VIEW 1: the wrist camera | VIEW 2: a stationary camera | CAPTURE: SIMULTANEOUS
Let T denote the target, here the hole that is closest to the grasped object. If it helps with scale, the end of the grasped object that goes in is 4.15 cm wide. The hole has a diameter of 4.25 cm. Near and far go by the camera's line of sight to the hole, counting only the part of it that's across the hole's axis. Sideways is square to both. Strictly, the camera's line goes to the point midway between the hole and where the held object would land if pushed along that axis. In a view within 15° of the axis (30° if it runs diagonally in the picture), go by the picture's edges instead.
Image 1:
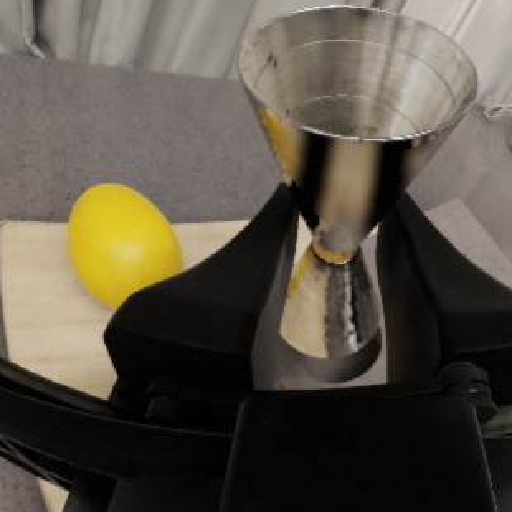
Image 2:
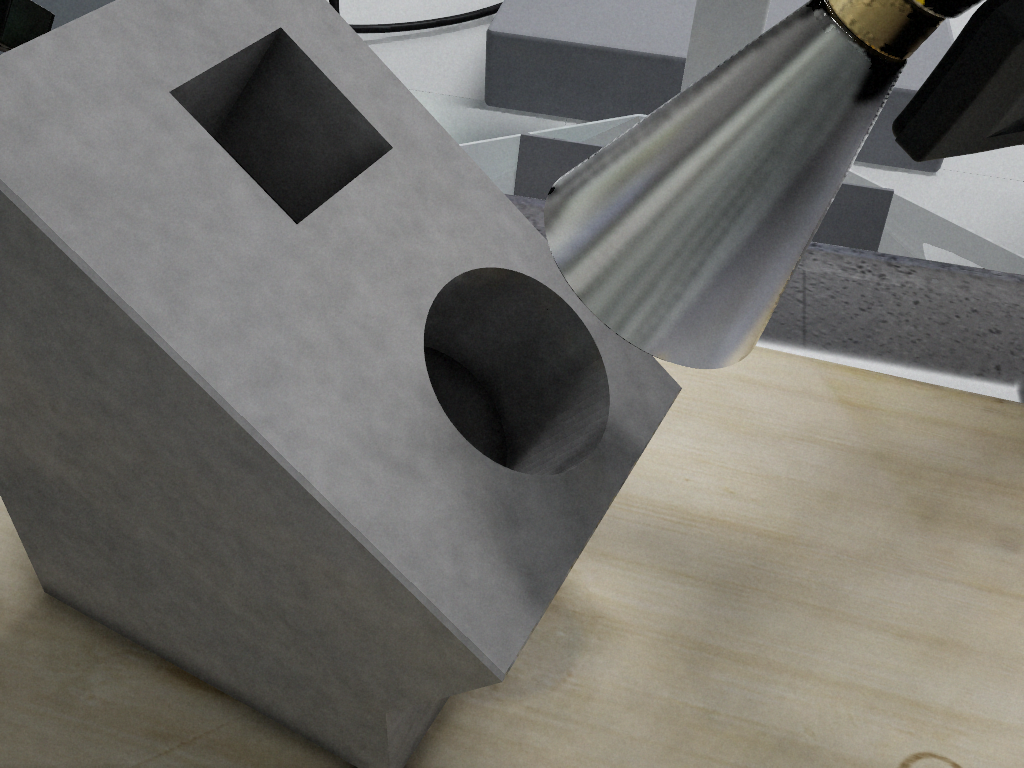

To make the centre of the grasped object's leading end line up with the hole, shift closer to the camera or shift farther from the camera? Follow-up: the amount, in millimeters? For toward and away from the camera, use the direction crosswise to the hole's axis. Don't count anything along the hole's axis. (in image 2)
1.1 mm closer
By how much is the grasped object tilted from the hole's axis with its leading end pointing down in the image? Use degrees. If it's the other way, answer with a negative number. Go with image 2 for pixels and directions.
12
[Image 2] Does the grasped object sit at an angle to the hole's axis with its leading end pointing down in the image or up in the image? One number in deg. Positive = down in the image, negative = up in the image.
12
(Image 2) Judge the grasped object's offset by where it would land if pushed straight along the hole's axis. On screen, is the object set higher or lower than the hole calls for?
higher
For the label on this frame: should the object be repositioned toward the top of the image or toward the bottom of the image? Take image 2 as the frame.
Bottom
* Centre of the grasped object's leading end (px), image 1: (327, 309)
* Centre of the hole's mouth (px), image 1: (335, 341)
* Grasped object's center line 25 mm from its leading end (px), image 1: (331, 280)
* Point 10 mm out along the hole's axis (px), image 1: (332, 333)
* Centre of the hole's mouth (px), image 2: (521, 368)
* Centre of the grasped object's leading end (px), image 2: (656, 263)
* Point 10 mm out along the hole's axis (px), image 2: (552, 347)
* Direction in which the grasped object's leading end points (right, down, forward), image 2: [-0.46, 0.54, 0.70]
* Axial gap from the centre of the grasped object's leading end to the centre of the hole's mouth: 39.1 mm
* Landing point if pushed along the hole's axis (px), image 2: (519, 357)
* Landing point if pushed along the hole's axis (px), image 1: (340, 342)
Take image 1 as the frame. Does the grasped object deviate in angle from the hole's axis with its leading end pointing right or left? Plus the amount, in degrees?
11 degrees left
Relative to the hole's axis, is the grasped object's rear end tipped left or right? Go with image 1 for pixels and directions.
Right
